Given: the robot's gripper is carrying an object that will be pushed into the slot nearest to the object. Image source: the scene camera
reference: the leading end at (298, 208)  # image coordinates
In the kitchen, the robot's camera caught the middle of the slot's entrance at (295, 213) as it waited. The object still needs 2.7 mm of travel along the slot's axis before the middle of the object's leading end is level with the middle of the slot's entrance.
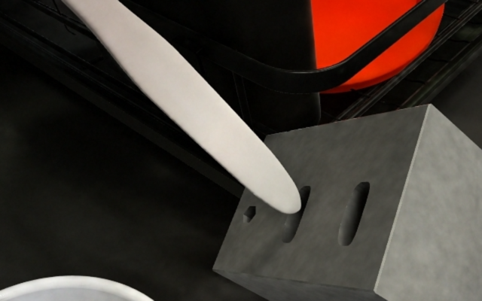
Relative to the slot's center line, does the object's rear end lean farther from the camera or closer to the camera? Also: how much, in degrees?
Closer, 4 deg
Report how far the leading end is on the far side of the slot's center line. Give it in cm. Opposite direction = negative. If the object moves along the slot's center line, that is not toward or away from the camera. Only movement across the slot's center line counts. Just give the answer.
-0.36
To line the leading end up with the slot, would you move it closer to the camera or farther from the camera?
Farther
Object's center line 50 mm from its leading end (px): (189, 103)
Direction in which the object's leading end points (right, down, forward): [0.62, 0.60, 0.51]
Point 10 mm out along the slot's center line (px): (272, 199)
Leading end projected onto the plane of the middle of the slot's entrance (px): (304, 212)
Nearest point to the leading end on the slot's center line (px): (289, 209)
